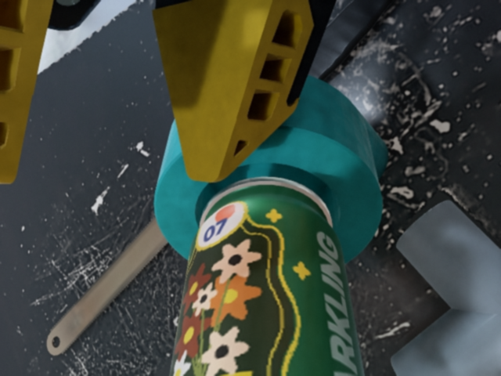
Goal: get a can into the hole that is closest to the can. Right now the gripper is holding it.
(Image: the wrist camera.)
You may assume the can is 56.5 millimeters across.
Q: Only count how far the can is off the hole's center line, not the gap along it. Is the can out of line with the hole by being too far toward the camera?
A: Yes
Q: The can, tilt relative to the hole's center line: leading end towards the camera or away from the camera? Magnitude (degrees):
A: away, 7 degrees
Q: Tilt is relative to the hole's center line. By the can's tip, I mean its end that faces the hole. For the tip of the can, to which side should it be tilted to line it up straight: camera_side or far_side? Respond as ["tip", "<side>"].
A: ["tip", "camera_side"]
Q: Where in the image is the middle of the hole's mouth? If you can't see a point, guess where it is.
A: (267, 217)
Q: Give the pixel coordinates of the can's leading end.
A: (265, 230)
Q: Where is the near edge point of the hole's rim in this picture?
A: (268, 162)
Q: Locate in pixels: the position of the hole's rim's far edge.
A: (266, 262)
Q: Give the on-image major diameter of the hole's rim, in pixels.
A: 145 px
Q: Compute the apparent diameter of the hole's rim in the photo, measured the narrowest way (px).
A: 100 px
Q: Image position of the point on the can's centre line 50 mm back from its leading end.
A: (266, 334)
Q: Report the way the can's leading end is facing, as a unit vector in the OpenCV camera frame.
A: [0.02, -0.60, 0.80]
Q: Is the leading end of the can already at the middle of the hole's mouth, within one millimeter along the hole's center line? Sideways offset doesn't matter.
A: no
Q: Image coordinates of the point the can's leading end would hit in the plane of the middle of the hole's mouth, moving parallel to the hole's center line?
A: (266, 212)
